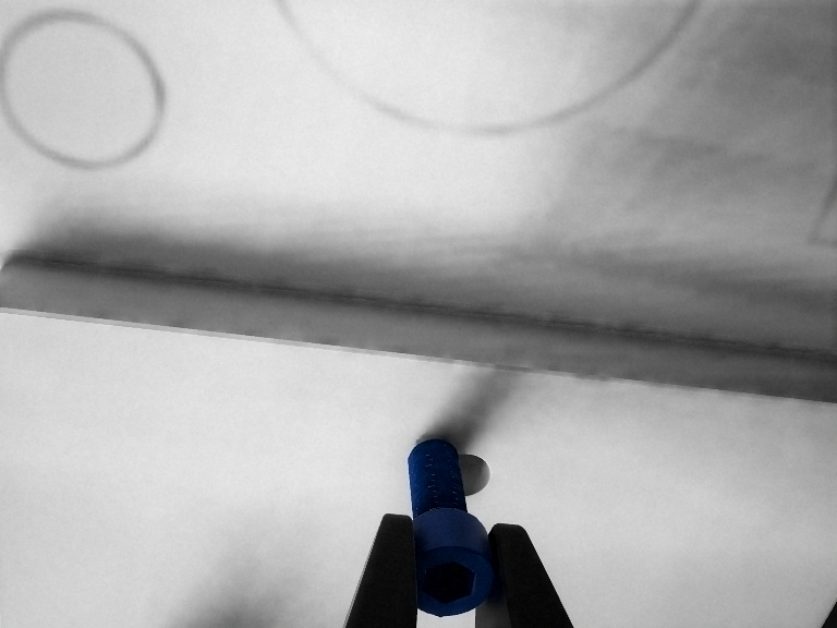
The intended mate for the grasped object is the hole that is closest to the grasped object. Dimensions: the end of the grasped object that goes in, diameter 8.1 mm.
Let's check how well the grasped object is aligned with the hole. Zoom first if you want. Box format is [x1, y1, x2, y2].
[260, 318, 570, 628]
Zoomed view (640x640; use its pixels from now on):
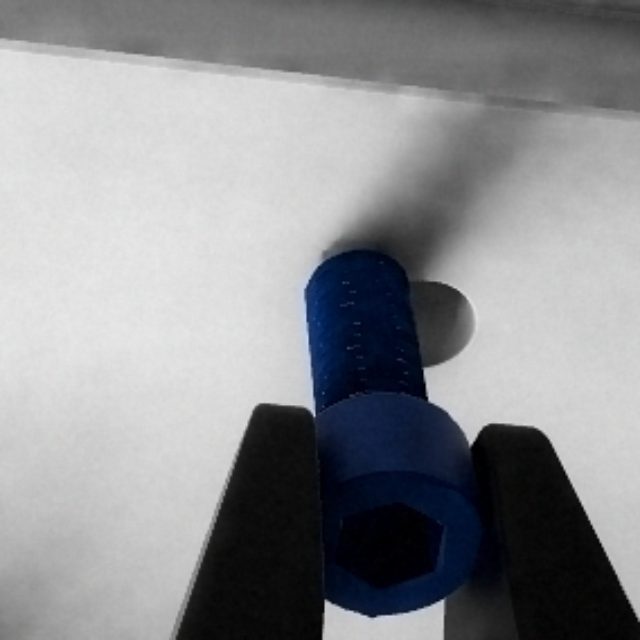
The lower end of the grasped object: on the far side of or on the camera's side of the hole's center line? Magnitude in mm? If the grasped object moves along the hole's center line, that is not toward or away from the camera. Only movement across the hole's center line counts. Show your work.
Leading end at (356, 288), hole at (418, 326)
Gap along the axis ≈ 0.6 mm
Pushed straight in, it lands at (356, 283)
Its miss has a component of 49.1 px towards the camera
Scale that way ≈ 9.68 px/mm
Offset = 49.1 / 9.68 = 5.1 mm
Final answer: 5.1 mm to the camera's side
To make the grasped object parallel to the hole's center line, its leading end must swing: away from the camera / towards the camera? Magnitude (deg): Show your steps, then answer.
Leading end at (356, 288)
20 mm back along its center line: (378, 460)
If it were straight, that would be at (375, 480)
The difference has a component of 18.5 px towards the camera
At about 10.36 px/mm, that's 18.5 / 10.36 = 1.8 mm
Its back end leans asin(1.8 / 20) = 5° that way, so its leading end points away from the camera
Final answer: 5° towards
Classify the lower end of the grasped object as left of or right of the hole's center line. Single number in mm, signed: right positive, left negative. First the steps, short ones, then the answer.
Leading end at (356, 288), hole at (418, 326)
Gap along the axis ≈ 0.6 mm
Pushed straight in, it lands at (356, 283)
Its miss has a component of 56.6 px left
Scale that way ≈ 12.82 px/mm
Offset = 56.6 / 12.82 = 4.4 mm
Final answer: -4.4
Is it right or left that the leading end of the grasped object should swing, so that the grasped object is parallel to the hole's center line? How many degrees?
1° right
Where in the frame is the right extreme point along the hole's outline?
(475, 319)
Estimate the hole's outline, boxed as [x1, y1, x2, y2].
[361, 282, 474, 368]
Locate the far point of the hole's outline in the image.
(422, 368)
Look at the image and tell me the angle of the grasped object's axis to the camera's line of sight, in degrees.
36
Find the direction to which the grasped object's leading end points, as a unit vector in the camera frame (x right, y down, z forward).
[-0.06, -0.46, 0.88]
